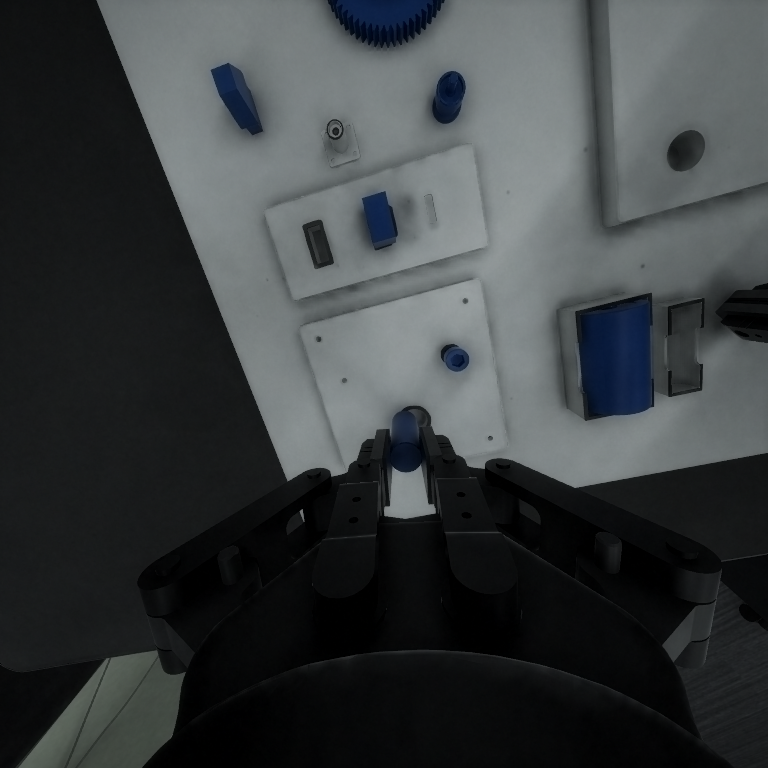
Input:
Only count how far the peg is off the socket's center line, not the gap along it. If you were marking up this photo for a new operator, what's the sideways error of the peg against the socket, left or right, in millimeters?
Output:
Left, 6.6 mm
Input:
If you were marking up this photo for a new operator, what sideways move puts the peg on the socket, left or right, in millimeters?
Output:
Right, 6.6 mm
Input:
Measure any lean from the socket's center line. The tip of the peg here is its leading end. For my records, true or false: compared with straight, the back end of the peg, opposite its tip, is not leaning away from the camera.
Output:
True
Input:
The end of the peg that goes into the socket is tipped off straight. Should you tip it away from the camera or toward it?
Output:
toward
